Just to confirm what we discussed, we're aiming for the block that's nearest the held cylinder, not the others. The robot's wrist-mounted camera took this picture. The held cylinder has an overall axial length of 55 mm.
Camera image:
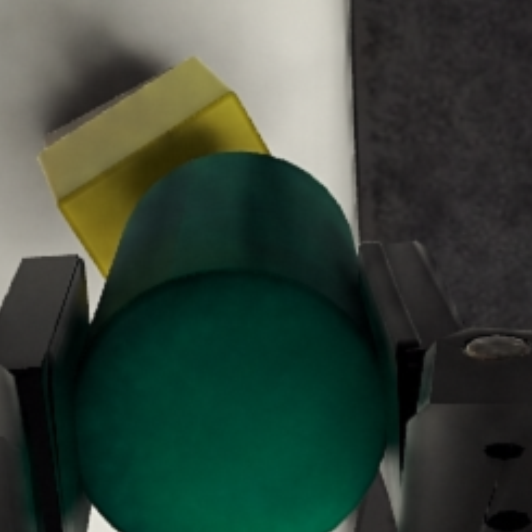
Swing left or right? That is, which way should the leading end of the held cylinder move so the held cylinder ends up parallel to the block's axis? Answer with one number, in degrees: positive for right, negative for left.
-14.4
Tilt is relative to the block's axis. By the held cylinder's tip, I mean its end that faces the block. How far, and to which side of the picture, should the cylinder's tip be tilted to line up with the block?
14.4° to the left
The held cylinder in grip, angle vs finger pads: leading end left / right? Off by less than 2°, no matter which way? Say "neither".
neither
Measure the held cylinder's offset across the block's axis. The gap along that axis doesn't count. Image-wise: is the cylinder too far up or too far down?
Too far up
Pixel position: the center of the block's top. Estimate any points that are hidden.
(196, 229)
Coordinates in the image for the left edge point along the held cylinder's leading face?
(116, 267)
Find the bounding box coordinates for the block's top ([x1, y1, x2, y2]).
[54, 89, 330, 365]
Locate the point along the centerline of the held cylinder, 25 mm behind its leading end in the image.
(237, 329)
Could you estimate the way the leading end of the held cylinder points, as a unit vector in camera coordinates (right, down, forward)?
[-0.04, -0.25, 0.97]
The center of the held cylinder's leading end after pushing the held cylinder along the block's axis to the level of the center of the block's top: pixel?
(196, 218)
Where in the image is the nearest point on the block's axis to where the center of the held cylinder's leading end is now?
(236, 277)
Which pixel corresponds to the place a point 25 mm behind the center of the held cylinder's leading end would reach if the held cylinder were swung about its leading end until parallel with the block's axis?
(291, 328)
